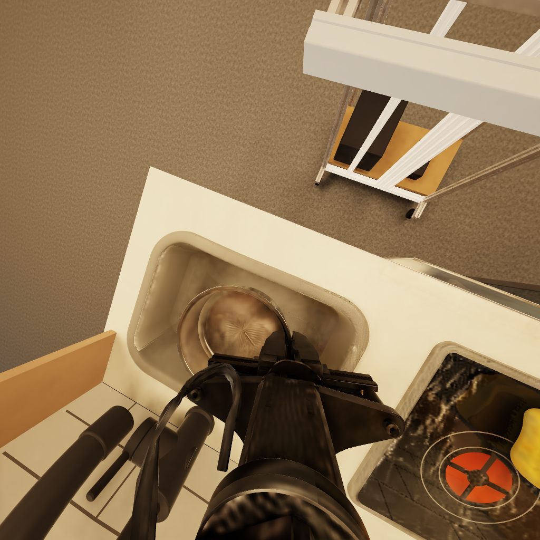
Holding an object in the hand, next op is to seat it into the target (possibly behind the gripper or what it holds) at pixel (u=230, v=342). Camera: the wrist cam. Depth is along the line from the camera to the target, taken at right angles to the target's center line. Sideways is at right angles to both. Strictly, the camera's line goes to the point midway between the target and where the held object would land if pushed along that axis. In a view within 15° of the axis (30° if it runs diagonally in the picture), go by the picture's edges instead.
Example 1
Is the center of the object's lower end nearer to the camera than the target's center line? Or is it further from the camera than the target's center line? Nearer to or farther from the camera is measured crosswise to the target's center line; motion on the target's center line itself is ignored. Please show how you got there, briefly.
Leading end at x=242, y=329, target at x=230, y=342
Gap along the axis ≈ 8.9 mm
Pushed straight in, it lands at x=245, y=325
Its miss has a component of 22.6 px nearer to the camera
Scale that way ≈ 0.87 px/mm
Offset = 22.6 / 0.87 = 26.0 mm
So: nearer
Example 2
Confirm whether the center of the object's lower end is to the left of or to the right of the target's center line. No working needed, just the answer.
right
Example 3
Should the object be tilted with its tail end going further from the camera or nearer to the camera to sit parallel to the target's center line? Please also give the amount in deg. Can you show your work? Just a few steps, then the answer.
Leading end at x=242, y=329
30 mm back along its center line: x=230, y=346
If it were straight, that would be at x=230, y=346
The difference has a component of 0.3 px further from the camera
At about 1.13 px/mm, that's 0.3 / 1.13 = 0.3 mm
Its tail end leans asin(0.3 / 30) = 1° that way, so its leading end points nearer to the camera
So: nearer, 1 degree
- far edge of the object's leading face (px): x=220, y=359
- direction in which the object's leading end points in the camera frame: [0.16, -0.09, 0.98]
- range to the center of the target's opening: 19.0 cm
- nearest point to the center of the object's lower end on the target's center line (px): x=226, y=346
